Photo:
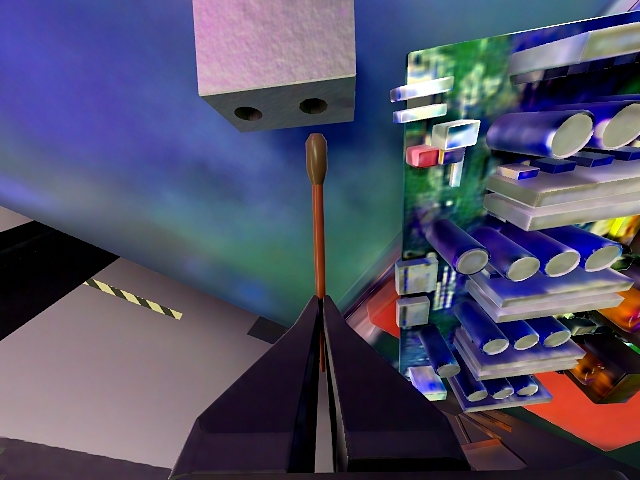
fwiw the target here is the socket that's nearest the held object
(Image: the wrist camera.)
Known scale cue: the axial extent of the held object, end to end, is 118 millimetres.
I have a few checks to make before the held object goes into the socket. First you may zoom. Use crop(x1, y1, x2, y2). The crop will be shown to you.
crop(260, 70, 410, 220)
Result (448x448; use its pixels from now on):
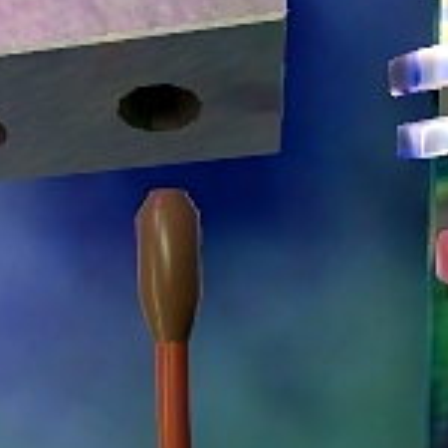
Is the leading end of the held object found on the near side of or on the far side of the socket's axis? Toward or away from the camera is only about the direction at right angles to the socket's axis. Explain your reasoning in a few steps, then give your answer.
Leading end at (167, 192), socket at (159, 109)
Gap along the axis ≈ 12.4 mm
Pushed straight in, it lands at (163, 99)
Its miss has a component of 9.5 px to the near side
Scale that way ≈ 4.04 px/mm
Offset = 9.5 / 4.04 = 2.4 mm
So: Near side
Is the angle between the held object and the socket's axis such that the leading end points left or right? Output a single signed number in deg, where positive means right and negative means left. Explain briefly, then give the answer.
Leading end at (167, 192)
30 mm back along its center line: (173, 411)
If it were straight, that would be at (176, 411)
The difference has a component of 2.3 px left
At about 6.92 px/mm, that's 2.3 / 6.92 = 0.3 mm
Its tail end leans asin(0.3 / 30) = 1° that way, so its leading end points right
So: 1
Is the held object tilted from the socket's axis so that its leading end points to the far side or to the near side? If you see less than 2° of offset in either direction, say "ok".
Near side
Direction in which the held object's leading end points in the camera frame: [-0.03, -0.97, -0.25]
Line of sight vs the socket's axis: 62°
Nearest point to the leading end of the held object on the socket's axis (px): (163, 199)
